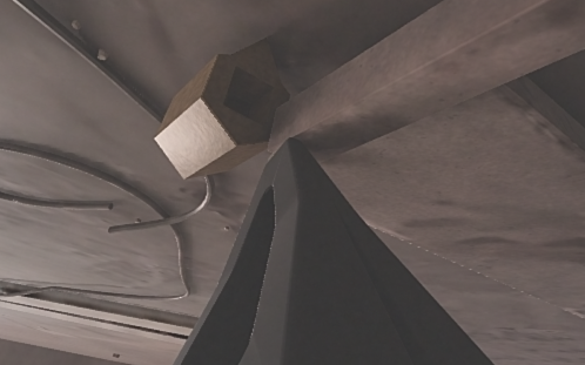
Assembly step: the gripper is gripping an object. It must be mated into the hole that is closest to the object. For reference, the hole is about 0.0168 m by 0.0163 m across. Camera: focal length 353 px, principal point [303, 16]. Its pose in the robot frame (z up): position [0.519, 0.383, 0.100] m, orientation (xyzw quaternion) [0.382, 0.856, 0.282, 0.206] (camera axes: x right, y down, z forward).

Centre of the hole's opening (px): [250, 95]
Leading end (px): [290, 138]
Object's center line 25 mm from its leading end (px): [340, 111]
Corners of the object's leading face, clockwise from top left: [275, 108], [311, 127], [306, 169], [266, 150]
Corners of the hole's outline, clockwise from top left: [236, 65], [274, 87], [266, 127], [222, 104]
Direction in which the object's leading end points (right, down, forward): [-0.61, 0.52, 0.59]
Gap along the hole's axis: 1.4 mm
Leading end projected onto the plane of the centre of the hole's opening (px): [288, 139]

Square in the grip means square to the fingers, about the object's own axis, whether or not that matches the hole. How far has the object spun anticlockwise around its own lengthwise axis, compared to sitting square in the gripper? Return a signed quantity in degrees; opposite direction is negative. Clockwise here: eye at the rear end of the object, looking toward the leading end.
1.1

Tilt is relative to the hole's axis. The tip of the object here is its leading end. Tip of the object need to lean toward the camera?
Yes

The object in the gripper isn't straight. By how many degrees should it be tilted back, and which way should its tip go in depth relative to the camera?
1.6°, tip toward the camera

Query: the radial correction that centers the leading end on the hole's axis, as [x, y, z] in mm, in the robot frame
[0.0, -18.0, -7.9]

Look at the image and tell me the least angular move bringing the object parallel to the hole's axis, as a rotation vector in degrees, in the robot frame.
[0, -2, 0]

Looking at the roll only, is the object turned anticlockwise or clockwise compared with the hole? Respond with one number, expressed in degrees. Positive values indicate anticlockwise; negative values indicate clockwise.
0.0

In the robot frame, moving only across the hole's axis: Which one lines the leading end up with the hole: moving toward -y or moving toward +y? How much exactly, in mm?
18.0 mm -y

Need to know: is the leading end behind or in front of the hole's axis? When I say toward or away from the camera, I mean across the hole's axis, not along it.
Behind

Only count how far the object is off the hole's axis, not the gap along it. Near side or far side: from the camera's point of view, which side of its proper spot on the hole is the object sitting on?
Far side

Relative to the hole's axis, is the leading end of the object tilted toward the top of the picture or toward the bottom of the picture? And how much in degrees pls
0.6° up

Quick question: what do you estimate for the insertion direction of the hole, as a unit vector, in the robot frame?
[1.00, 0.00, 0.00]

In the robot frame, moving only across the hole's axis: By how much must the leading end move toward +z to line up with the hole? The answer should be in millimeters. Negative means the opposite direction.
-7.9
